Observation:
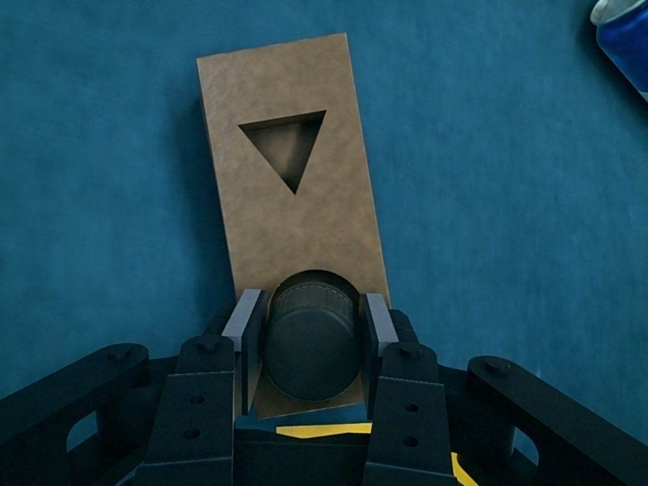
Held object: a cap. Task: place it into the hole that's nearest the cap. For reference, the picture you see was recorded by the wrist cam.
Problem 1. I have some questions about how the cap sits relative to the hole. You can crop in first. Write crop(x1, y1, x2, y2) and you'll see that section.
crop(230, 260, 410, 440)
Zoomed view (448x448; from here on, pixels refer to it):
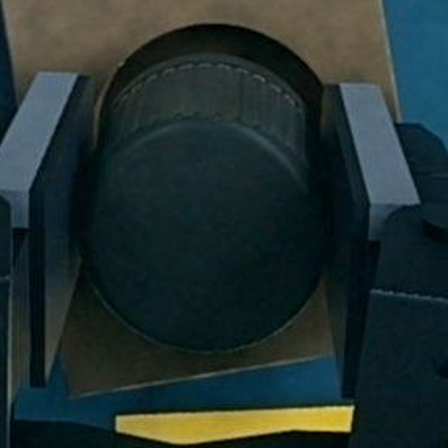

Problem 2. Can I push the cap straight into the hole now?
No. Swing the cap's tail end 14 deg toward the top of the picture, pivoting on its leading end. Then guide it straight in.

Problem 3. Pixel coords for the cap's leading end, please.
(210, 165)

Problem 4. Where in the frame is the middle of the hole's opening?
(215, 158)

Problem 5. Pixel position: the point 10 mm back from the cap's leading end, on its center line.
(206, 202)

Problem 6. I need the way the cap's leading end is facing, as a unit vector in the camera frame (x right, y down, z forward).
[0.02, -0.27, 0.96]

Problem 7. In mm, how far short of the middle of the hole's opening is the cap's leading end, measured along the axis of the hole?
Can't tell exactly from nearly end-on: about 1 to 18 mm. A side view would settle it.

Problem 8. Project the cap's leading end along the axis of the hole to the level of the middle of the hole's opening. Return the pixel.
(211, 157)
